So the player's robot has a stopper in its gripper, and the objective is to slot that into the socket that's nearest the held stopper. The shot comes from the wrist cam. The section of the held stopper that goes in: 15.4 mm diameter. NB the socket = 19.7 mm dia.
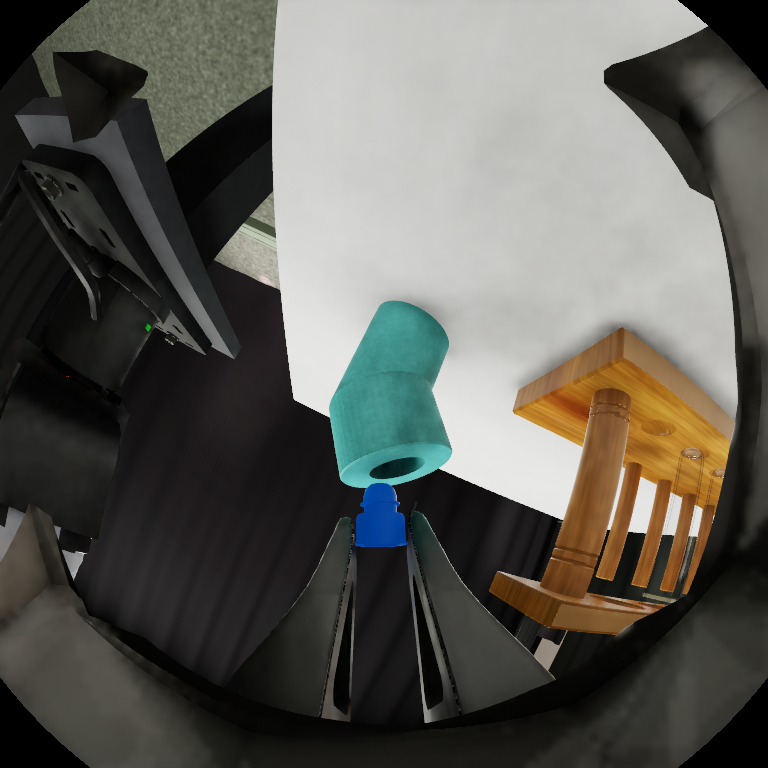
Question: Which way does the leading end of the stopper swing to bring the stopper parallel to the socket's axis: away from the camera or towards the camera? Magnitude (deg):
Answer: away, 1°
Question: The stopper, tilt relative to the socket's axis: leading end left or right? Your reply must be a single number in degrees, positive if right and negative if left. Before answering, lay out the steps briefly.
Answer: Leading end at [379, 485]
20 mm back along its center line: [381, 545]
If it were straight, that would be at [393, 543]
The difference has a component of 12.3 px left
At about 3.2 px/mm, that's 12.3 / 3.2 = 3.8 mm
Its tail end leans asin(3.8 / 20) = 11° that way, so its leading end points right
So: 11
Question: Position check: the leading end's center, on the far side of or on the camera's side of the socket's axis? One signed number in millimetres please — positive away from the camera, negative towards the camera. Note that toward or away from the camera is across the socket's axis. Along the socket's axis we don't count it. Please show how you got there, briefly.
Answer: Leading end at [379, 485], socket at [397, 468]
Gap along the axis ≈ 5.2 mm
Pushed straight in, it lands at [376, 470]
Its miss has a component of 2.8 px towards the camera
Scale that way ≈ 0.91 px/mm
Offset = 2.8 / 0.91 = 3.1 mm
So: -3.1
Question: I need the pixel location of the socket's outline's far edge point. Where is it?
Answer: [398, 476]
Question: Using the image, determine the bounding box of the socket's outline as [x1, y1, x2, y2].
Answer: [369, 457, 425, 479]
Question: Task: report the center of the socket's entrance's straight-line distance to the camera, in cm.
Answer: 11.6 cm
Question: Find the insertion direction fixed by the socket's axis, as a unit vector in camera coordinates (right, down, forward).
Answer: [-0.21, -0.81, 0.54]
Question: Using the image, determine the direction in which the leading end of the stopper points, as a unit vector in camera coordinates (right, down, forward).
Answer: [-0.02, -0.85, 0.53]
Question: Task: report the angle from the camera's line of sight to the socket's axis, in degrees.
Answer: 72°
